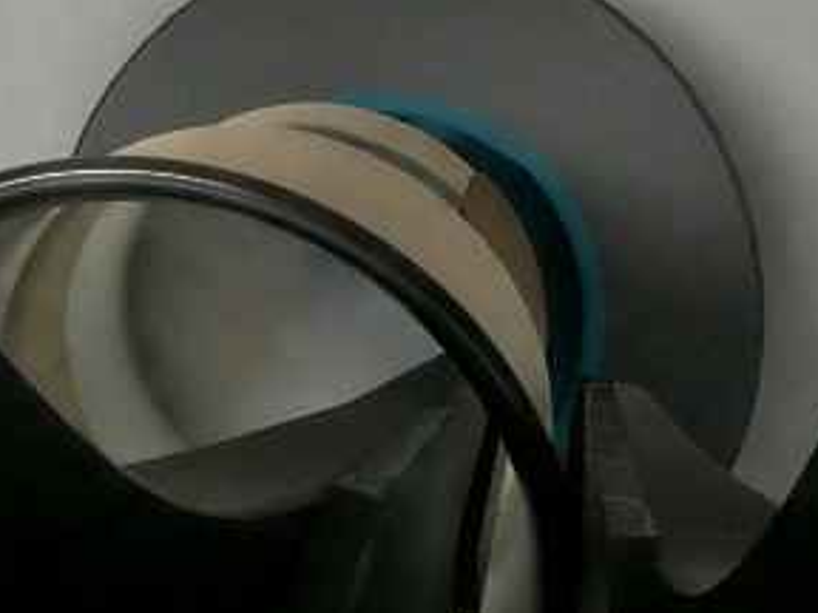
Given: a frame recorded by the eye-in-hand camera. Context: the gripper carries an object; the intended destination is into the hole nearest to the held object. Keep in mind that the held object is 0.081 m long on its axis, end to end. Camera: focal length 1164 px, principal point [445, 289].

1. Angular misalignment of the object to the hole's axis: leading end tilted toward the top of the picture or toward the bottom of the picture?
Up

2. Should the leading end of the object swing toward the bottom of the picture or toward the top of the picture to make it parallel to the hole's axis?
Down

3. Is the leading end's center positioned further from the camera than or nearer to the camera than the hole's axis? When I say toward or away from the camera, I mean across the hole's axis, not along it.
Further

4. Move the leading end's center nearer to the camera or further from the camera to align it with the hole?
Nearer

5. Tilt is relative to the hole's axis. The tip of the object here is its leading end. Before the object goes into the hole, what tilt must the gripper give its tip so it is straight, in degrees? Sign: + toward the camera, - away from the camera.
+5°

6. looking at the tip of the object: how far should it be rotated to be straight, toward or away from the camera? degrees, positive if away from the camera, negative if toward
-5°

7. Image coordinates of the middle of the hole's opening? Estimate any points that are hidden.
[373, 314]

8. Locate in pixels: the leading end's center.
[327, 311]

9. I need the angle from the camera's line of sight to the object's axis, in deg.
22

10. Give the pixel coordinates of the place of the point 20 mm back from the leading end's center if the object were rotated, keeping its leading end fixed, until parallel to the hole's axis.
[278, 321]

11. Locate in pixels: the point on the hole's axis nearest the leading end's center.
[348, 320]

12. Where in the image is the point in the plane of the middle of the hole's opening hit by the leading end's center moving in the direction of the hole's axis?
[353, 305]
